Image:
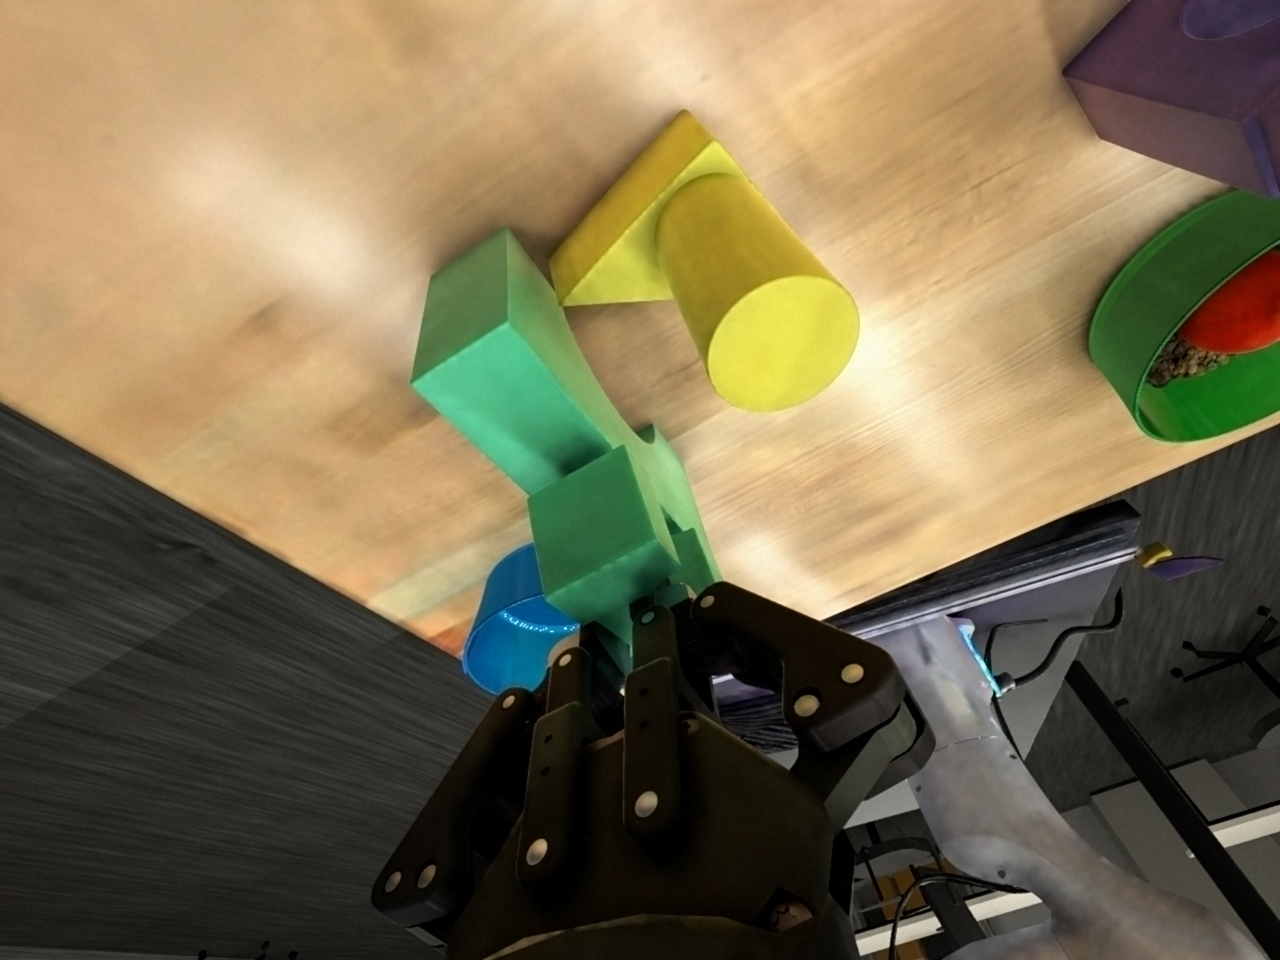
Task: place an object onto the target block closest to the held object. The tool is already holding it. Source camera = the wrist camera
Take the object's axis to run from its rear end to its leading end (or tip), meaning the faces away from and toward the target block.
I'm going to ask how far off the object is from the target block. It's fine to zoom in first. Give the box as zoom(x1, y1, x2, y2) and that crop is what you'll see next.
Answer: zoom(210, 60, 850, 700)
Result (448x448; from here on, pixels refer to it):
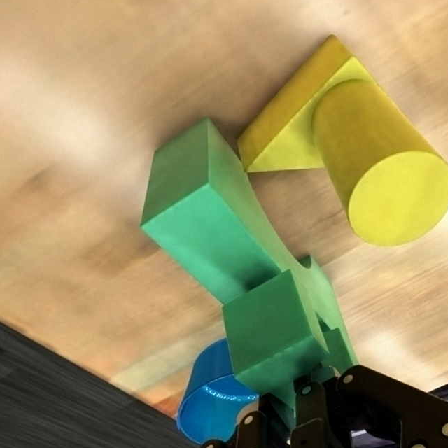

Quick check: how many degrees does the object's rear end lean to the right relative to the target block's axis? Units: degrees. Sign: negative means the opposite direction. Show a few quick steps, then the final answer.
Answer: Leading end at (292, 326)
20 mm back along its center line: (301, 357)
If it were straight, that would be at (298, 356)
The difference has a component of 3.1 px to the right
At about 2.06 px/mm, that's 3.1 / 2.06 = 1.5 mm
Its rear end leans asin(1.5 / 20) = 4° that way, so its leading end points to the left
Final answer: +4

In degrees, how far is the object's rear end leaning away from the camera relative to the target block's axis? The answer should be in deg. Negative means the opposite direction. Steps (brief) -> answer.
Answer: If it were straight, the object would be seen about 48° from end-on
It's seen about 53° from end-on
Its rear end leans 53 - 48 = 5° further from the camera, so its leading end points nearer to the camera
Final answer: +5

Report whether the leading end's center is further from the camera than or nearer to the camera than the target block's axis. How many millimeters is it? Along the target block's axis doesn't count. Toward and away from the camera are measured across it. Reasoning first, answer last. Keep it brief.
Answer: Leading end at (292, 326), target block at (270, 307)
Gap along the axis ≈ 13.5 mm
Pushed straight on, it lands at (288, 307)
Its miss has a component of 3.4 px further from the camera
Scale that way ≈ 1.31 px/mm
Offset = 3.4 / 1.31 = 2.6 mm
Final answer: further, 2.6 mm

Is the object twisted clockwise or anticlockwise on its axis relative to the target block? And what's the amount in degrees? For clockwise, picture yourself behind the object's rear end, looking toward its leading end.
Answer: clockwise, 1 degree
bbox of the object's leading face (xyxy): [218, 267, 350, 369]
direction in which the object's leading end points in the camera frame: [-0.25, -0.72, 0.65]
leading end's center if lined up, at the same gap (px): (273, 326)
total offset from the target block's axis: 9.9 mm
